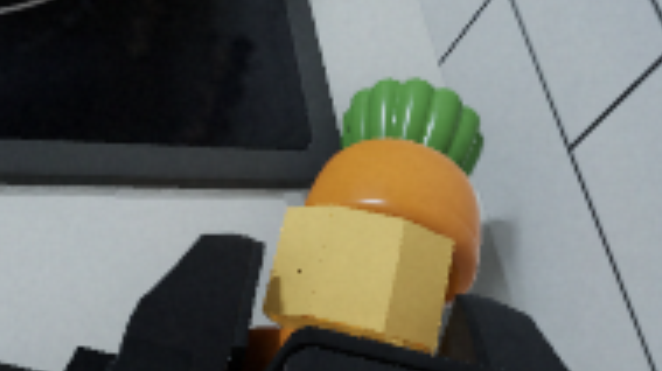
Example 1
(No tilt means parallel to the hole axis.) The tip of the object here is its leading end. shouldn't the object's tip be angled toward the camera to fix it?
no
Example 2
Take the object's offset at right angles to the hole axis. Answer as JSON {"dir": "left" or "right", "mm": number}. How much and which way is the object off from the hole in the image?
{"dir": "left", "mm": 4}
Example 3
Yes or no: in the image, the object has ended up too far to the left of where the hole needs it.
Yes
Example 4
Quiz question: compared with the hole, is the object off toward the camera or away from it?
Toward it
